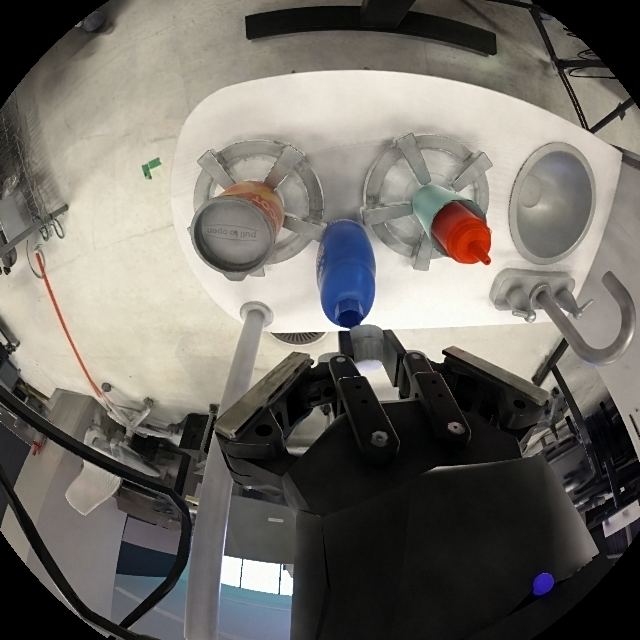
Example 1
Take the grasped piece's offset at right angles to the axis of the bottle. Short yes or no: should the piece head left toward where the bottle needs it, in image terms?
Yes
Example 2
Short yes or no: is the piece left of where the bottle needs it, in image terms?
No
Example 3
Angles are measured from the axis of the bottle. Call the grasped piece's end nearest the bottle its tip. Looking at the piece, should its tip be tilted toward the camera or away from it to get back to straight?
away
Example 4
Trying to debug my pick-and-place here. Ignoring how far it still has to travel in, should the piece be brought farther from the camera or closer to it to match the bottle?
Closer
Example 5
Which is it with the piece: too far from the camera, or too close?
Too far from the camera, 2.5 mm.
